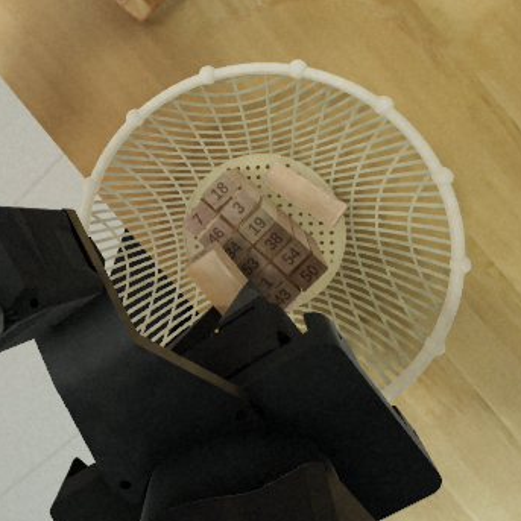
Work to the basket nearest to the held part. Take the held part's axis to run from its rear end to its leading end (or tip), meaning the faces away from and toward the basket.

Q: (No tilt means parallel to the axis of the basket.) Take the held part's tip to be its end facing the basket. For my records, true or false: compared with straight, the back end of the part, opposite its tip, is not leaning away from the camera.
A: False
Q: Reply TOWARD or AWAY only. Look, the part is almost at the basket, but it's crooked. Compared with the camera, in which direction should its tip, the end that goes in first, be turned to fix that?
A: AWAY
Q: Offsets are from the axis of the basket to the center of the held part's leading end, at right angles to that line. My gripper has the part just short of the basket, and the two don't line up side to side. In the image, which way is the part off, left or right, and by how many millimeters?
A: Left, 10 mm
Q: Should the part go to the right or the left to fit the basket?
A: It should go to the right.
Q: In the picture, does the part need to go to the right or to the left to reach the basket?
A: It needs to go to the right.
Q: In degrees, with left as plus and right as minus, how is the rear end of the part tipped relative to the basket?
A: -7°
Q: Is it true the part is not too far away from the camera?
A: No
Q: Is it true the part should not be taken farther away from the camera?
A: Yes
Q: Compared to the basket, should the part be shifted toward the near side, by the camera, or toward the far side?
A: Toward the near side, 17 mm.
